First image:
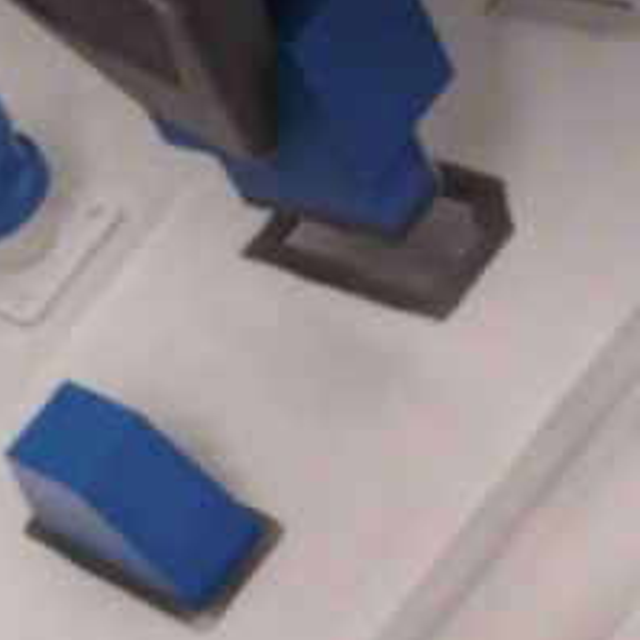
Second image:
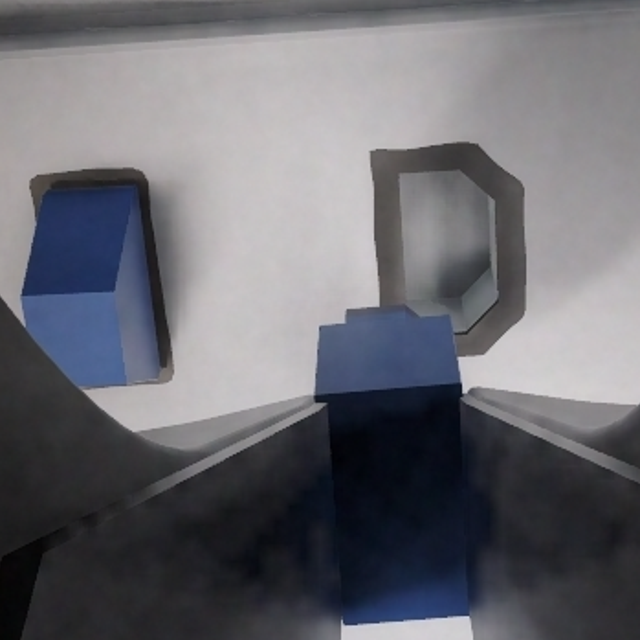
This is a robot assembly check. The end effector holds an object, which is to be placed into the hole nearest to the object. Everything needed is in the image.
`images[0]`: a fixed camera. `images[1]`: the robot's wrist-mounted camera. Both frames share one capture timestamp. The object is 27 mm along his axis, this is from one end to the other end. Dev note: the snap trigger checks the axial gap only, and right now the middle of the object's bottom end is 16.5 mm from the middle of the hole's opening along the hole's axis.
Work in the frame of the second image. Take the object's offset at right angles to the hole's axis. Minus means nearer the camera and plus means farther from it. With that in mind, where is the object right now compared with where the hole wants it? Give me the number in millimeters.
+7.3 mm
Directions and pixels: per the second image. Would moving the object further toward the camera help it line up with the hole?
Yes
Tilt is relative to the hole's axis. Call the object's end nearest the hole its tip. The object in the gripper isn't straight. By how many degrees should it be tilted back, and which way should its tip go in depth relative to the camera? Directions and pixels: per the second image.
1.9°, tip toward the camera
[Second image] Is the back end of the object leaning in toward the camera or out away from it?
toward
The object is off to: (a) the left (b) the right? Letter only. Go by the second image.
a
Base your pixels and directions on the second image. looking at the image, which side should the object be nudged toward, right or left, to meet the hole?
right
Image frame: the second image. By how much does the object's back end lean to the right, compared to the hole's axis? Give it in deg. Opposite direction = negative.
0.6
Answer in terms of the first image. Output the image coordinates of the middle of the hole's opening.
(385, 225)
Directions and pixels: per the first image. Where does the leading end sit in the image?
(347, 189)
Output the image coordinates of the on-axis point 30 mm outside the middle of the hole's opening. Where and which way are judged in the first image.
(270, 10)
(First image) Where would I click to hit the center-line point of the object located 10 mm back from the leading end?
(304, 113)
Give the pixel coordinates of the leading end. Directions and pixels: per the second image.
(393, 385)
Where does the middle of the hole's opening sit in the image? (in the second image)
(450, 254)
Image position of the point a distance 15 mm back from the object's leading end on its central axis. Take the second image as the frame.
(397, 449)
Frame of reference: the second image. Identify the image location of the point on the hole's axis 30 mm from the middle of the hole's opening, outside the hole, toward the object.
(466, 366)
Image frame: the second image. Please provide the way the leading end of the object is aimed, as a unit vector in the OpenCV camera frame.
[-0.01, -0.38, 0.93]
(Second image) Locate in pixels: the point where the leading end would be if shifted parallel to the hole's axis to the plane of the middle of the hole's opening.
(392, 324)
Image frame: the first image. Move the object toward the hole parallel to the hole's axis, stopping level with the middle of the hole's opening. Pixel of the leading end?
(407, 300)
